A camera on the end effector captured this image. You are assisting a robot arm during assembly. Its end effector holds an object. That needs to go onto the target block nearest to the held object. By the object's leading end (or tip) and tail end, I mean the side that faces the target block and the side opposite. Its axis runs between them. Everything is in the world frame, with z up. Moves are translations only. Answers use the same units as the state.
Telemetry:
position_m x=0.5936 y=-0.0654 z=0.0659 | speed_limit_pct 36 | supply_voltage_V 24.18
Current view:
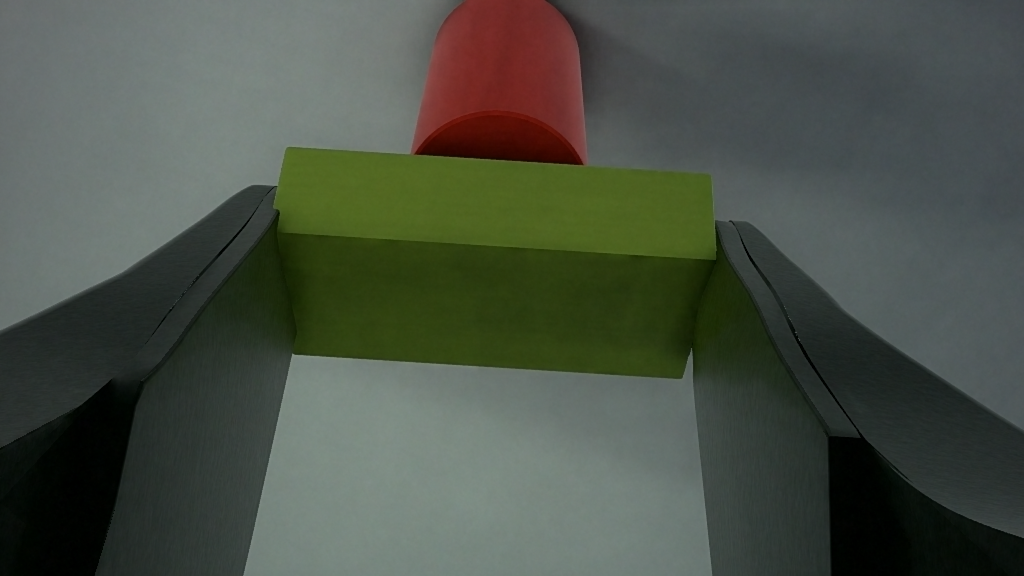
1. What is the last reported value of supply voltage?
24.18 V
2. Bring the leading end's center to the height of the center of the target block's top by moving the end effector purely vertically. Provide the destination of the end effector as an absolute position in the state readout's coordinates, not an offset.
x=0.5936 y=-0.0654 z=0.0586
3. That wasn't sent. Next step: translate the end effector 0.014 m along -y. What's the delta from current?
x=0.0000 y=-0.0140 z=0.0000
